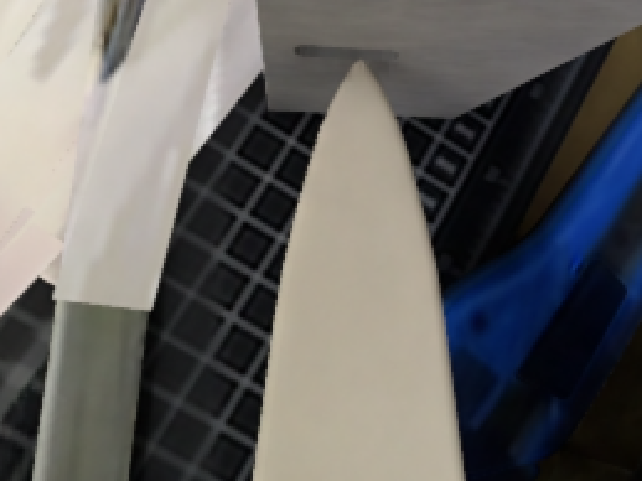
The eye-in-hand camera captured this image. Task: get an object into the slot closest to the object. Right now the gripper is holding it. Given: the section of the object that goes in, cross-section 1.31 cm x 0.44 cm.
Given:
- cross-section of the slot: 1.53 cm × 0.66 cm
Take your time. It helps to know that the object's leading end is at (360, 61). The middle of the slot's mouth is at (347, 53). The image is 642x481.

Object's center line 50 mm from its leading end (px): (358, 443)
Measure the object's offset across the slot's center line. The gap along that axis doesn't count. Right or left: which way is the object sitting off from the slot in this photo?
right
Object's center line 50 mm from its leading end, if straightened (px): (351, 421)
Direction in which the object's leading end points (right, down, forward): [-0.02, -0.92, 0.38]
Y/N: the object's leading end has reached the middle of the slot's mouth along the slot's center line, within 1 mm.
Yes
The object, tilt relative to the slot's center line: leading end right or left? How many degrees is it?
Left, 1 deg
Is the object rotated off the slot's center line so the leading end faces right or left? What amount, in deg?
Left, 1 deg
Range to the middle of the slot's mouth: 8.9 cm
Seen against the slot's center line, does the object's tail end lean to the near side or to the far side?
Near side
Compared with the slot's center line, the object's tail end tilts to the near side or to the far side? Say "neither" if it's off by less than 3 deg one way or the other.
Near side
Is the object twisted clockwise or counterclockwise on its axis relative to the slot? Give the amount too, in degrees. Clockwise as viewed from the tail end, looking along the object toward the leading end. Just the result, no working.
Counterclockwise, 8 deg
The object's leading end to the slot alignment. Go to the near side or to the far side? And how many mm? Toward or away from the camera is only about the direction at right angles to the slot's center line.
Near side, 1.5 mm
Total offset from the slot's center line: 2.6 mm
